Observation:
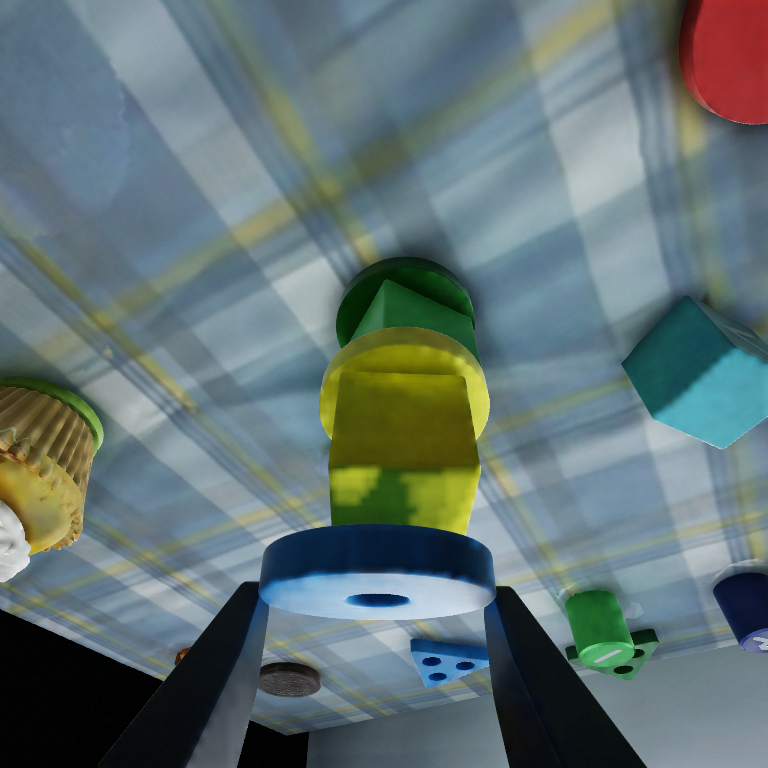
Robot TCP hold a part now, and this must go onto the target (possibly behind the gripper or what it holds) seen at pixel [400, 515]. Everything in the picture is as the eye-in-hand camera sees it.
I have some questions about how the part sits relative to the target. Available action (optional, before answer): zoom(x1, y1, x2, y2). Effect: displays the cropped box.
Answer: zoom(170, 378, 560, 768)
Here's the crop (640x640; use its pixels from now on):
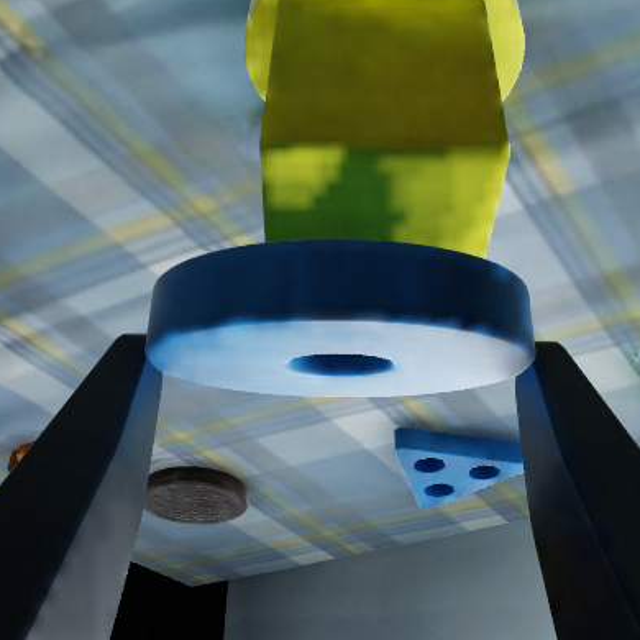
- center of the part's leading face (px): (341, 296)
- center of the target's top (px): (378, 226)
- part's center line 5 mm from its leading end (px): (340, 341)
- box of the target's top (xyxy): [257, 143, 515, 295]
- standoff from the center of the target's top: 10.2 mm
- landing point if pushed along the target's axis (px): (342, 225)
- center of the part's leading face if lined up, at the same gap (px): (379, 297)
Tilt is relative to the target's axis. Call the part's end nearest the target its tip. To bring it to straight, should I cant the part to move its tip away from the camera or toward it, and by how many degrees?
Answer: Tip away from the camera, 17.1°
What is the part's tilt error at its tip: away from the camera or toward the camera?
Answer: The tip is off by 17.1° toward the camera.
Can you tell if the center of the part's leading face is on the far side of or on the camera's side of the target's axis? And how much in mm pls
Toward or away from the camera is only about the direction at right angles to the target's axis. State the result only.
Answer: 0.0 mm
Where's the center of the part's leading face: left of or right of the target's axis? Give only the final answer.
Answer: left
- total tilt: 17.1 degrees
